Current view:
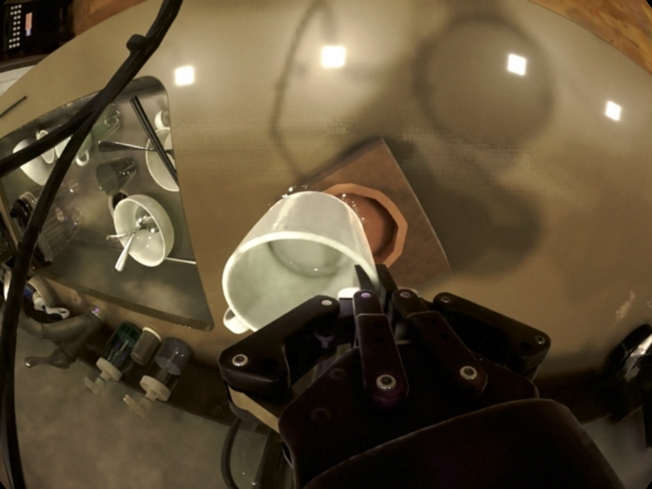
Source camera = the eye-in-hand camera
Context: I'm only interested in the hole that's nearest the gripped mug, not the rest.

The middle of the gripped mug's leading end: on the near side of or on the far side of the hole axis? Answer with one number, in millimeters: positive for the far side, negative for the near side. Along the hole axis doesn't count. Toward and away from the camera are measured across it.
-15.2
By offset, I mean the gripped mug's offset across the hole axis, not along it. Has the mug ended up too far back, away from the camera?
No
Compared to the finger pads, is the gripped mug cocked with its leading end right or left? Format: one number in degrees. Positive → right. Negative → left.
5
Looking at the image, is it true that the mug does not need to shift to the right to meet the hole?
No
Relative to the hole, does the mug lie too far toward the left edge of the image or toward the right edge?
It lies too far toward the left edge.
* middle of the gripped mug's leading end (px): [313, 234]
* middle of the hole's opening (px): [352, 236]
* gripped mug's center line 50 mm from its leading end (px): [305, 278]
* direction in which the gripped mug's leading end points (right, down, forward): [0.07, -0.56, 0.83]
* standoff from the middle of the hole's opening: 35.8 mm
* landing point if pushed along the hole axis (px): [320, 213]
